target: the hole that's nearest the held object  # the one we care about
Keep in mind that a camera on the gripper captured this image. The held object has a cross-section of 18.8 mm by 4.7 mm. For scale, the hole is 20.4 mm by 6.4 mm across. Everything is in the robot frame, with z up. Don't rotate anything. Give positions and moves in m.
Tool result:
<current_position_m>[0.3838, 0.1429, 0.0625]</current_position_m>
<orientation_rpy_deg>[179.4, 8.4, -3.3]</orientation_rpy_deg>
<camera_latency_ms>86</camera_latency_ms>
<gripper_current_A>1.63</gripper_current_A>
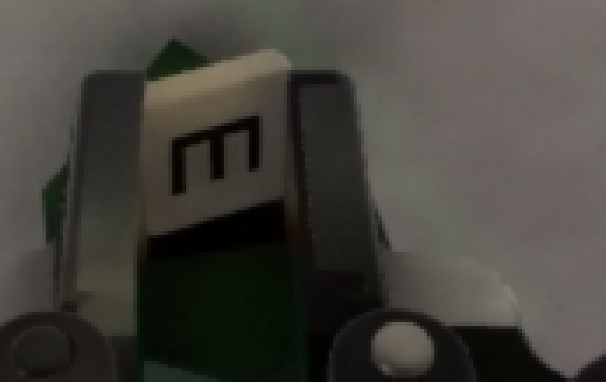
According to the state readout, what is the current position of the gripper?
[0.3838, 0.1429, 0.0625]
